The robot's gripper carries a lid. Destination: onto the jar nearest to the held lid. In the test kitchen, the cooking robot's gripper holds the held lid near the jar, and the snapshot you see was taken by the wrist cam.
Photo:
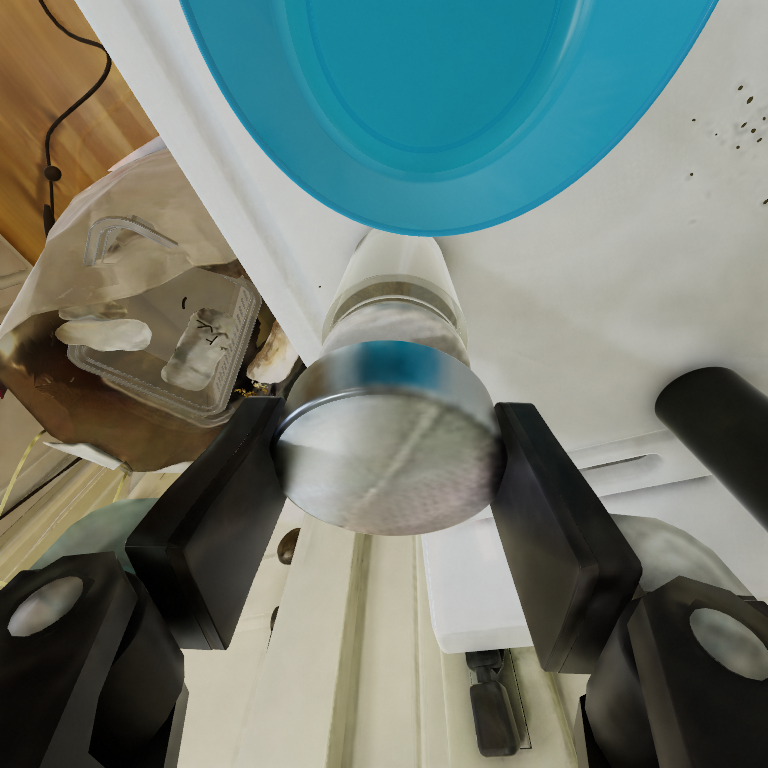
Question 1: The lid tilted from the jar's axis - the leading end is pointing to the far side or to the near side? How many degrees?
near side, 3.8°
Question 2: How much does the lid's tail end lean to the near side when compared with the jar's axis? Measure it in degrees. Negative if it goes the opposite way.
-3.8
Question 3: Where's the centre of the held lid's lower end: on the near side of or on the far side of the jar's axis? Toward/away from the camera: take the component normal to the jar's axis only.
far side
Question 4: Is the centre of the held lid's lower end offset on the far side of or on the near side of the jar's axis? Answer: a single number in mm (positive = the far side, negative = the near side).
+2
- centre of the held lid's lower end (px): (389, 425)
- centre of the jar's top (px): (392, 385)
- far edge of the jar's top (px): (390, 441)
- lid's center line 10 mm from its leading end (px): (387, 462)
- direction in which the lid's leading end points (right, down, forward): [0.05, -0.63, 0.77]
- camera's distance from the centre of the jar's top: 8.5 cm
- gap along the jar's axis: 13 mm
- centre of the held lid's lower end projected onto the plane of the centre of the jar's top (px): (390, 391)
